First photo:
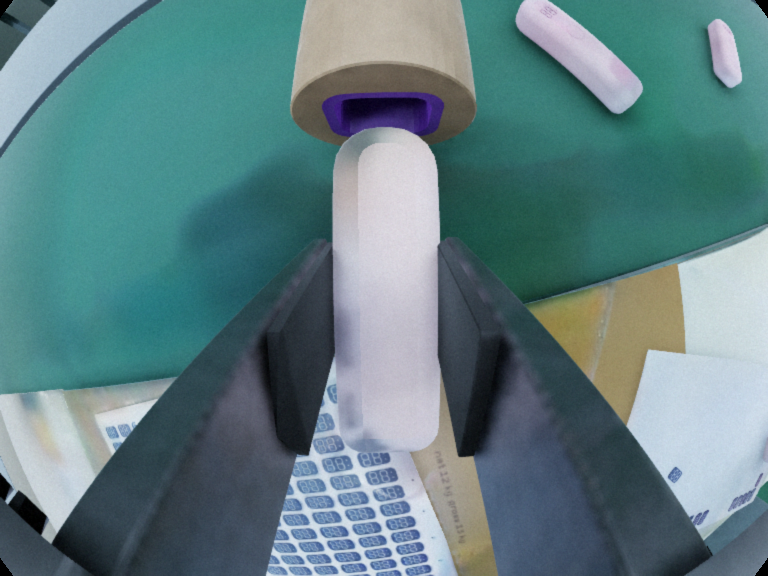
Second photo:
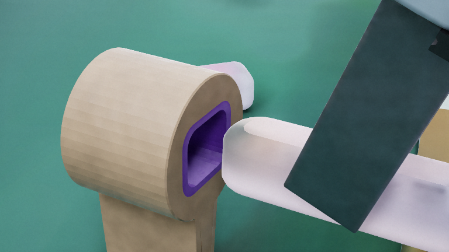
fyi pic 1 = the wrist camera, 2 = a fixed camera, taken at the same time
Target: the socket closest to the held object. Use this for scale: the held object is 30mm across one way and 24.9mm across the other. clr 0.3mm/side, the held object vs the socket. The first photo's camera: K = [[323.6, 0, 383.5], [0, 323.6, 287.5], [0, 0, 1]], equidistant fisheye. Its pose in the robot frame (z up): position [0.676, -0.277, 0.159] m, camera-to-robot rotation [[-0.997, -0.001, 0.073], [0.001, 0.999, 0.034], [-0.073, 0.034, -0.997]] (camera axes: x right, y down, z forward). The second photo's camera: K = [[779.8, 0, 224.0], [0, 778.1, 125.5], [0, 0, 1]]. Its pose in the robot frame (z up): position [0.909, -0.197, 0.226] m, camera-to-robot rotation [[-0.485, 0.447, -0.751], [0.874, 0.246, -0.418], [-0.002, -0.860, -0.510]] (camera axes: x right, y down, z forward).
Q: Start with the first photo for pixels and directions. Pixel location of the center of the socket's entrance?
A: (383, 117)
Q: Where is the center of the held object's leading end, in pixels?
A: (384, 137)
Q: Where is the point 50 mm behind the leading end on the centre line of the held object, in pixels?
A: (386, 296)
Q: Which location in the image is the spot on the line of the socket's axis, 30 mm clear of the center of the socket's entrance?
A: (383, 202)
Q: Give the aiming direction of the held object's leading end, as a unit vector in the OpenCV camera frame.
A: [-0.01, -1.00, -0.03]
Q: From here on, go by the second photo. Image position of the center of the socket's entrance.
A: (207, 148)
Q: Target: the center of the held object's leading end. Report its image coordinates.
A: (227, 147)
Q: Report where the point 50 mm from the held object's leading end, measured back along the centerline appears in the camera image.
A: (348, 181)
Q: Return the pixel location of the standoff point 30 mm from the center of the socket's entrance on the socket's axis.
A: (275, 168)
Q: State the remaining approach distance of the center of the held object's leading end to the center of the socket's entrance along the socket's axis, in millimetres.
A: 9 mm
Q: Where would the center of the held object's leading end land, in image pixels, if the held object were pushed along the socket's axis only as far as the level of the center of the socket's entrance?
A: (207, 141)
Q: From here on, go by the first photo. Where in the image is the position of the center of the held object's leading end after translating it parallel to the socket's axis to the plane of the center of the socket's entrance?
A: (384, 113)
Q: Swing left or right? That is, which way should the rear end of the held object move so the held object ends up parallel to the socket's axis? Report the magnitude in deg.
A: left, 1°
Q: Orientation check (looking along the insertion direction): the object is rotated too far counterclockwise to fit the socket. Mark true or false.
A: False
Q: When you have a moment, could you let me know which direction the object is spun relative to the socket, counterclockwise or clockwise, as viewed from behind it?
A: Clockwise
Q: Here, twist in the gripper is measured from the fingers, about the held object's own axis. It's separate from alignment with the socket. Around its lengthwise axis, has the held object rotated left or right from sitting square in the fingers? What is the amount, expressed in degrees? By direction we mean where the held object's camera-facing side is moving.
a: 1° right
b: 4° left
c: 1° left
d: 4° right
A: d
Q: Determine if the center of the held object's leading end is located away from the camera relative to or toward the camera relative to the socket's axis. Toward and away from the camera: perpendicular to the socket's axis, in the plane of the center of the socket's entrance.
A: toward
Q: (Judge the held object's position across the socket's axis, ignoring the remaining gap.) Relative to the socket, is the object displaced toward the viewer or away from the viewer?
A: Toward the viewer
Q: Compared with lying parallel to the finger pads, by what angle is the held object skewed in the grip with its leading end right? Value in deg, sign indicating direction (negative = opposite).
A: 0
